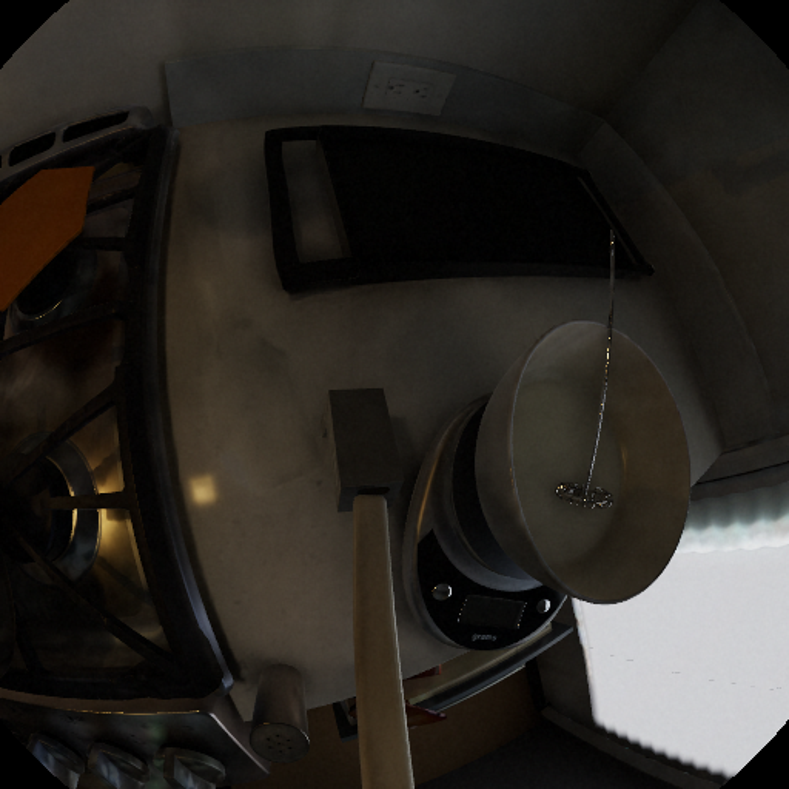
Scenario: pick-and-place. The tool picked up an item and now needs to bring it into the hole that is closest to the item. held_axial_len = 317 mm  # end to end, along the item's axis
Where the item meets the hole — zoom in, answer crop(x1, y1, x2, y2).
crop(280, 440, 450, 610)
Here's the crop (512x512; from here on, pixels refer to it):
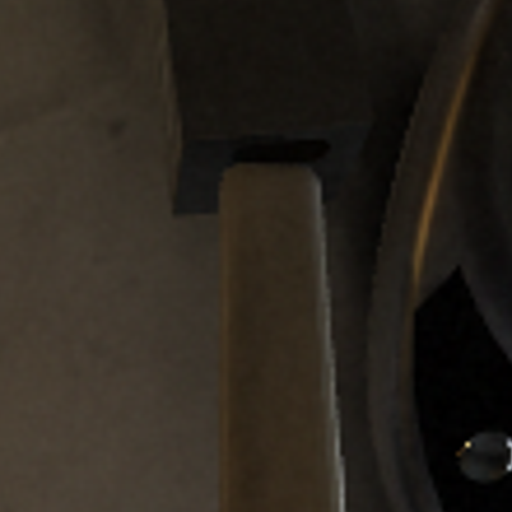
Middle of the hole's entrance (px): (279, 154)
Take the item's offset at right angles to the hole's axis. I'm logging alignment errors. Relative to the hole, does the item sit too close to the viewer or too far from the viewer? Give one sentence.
It sits too close to the viewer.
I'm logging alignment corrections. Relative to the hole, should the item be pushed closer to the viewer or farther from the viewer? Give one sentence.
It should be pushed farther from the viewer.
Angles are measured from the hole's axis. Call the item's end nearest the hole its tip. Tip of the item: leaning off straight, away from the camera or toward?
Away
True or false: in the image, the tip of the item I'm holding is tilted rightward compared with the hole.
True
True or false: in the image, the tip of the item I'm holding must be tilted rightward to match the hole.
False
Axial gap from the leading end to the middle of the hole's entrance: 4.8 mm
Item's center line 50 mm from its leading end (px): (281, 479)
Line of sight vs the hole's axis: 69 degrees
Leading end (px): (269, 172)
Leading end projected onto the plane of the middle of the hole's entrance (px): (264, 143)
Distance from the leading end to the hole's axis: 6.1 mm
